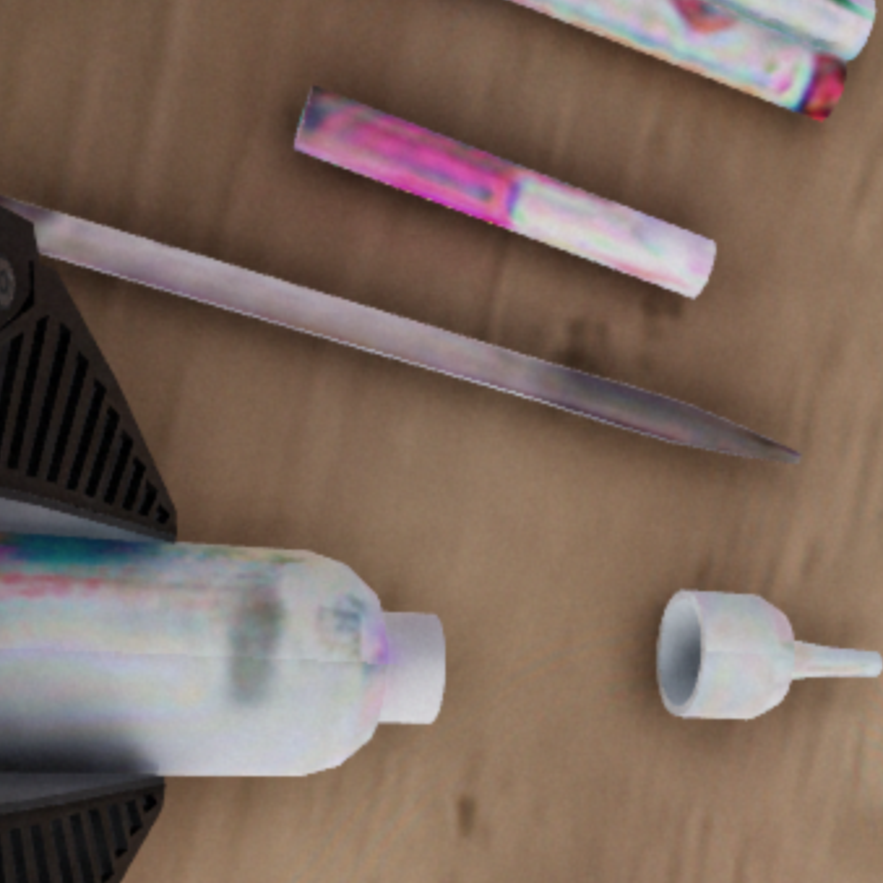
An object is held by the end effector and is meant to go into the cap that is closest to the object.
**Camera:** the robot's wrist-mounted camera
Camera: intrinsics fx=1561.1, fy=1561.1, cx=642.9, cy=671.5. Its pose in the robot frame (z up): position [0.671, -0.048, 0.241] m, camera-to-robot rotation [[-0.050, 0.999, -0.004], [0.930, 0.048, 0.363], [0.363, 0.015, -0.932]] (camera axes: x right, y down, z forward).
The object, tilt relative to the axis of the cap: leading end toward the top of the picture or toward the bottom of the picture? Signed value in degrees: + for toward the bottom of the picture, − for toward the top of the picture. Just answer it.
-0.6
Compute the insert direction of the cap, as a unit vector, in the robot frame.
[0.00, 1.00, 0.00]
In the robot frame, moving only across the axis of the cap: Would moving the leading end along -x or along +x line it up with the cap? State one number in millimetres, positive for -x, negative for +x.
4.4
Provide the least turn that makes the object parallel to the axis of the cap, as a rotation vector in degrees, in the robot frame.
[1, 0, -1]
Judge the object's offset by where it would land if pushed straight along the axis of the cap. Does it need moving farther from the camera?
Yes.
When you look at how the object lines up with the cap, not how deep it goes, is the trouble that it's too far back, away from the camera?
No
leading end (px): (431, 668)
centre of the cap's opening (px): (680, 652)
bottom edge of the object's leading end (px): (428, 723)
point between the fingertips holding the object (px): (69, 655)
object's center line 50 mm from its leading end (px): (54, 654)
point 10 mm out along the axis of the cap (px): (620, 649)
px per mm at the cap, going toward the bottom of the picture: 6.4
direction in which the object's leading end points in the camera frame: [0.92, 0.04, 0.38]
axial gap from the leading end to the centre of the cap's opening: 41.4 mm
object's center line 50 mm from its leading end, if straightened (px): (54, 649)
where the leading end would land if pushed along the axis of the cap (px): (699, 681)
